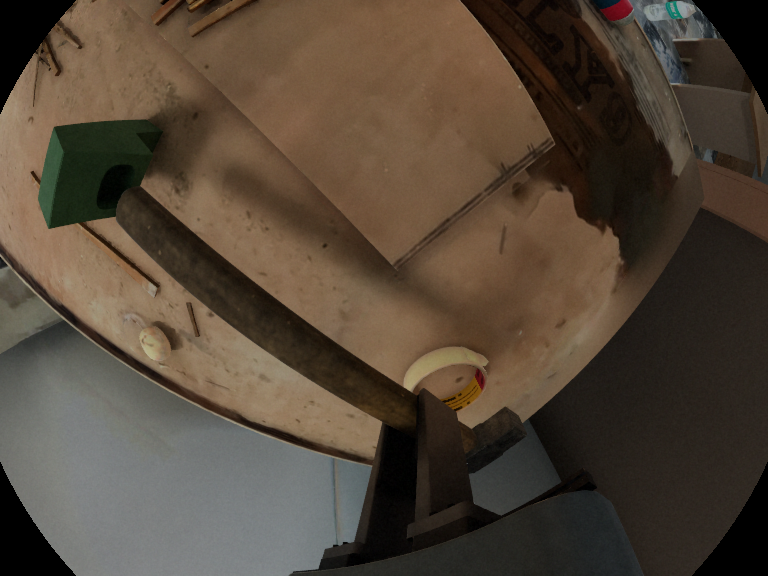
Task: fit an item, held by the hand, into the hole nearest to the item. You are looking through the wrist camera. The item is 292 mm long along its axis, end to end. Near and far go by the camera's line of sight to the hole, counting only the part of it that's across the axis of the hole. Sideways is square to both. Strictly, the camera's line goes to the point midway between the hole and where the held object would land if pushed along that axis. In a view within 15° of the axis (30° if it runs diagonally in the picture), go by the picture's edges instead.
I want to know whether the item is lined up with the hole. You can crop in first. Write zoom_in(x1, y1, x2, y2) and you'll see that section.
zoom_in(40, 130, 240, 330)
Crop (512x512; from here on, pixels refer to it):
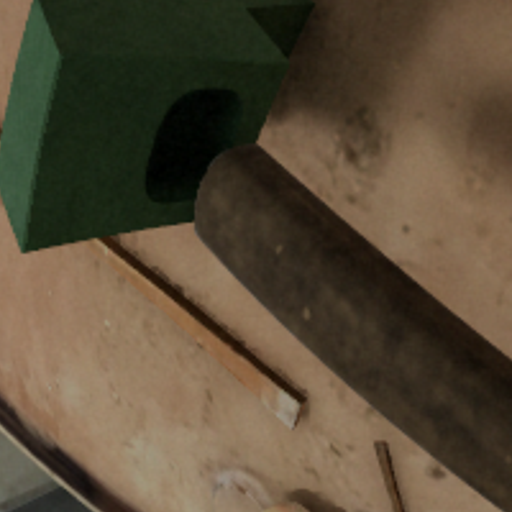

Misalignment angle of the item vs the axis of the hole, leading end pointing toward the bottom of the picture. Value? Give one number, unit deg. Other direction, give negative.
8

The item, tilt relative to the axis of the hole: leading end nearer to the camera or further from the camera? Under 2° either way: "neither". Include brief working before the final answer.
Leading end at [220, 183]
50 mm back along its center line: [358, 313]
If it were straight, that would be at [328, 327]
The difference has a component of 14.7 px further from the camera
At about 2.36 px/mm, that's 14.7 / 2.36 = 6.2 mm
Its rear end leans asin(6.2 / 50) = 7° that way, so its leading end points nearer to the camera
Final answer: Nearer

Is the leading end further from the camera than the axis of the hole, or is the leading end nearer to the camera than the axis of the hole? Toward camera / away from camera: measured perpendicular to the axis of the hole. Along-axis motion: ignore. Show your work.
Leading end at [220, 183], hole at [193, 147]
Gap along the axis ≈ 12.2 mm
Pushed straight in, it lands at [200, 154]
Its miss has a component of 10.5 px further from the camera
Scale that way ≈ 2.88 px/mm
Offset = 10.5 / 2.88 = 3.6 mm
Final answer: Further

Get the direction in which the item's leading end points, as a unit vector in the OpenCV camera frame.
[-0.76, -0.60, -0.26]

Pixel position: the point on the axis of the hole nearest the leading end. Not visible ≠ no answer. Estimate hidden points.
[212, 176]
